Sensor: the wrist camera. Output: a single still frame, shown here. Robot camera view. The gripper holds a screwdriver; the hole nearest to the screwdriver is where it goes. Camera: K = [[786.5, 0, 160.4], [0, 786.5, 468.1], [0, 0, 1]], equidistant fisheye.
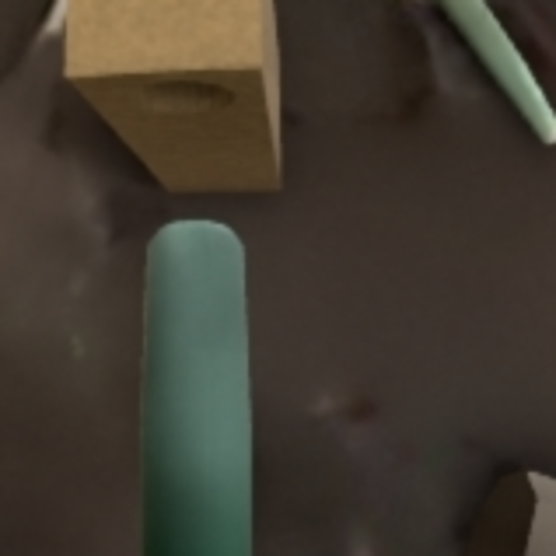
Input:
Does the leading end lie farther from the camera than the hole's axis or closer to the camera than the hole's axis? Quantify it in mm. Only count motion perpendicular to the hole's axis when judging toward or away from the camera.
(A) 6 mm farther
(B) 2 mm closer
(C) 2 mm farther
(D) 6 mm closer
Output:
D
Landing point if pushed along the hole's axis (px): (195, 84)
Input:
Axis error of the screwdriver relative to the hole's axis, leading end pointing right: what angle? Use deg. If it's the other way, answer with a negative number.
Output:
-0.3
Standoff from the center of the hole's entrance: 22 mm
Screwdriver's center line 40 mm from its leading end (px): (194, 497)
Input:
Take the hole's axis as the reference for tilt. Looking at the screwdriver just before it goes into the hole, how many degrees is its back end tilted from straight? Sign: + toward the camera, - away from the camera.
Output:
+7.8°
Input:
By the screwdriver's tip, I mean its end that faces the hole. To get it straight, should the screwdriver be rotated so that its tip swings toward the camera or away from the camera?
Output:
Toward the camera
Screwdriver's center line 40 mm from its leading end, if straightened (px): (192, 492)
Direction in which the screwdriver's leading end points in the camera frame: [0.01, -1.00, -0.02]
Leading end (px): (195, 224)
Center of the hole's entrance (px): (182, 97)
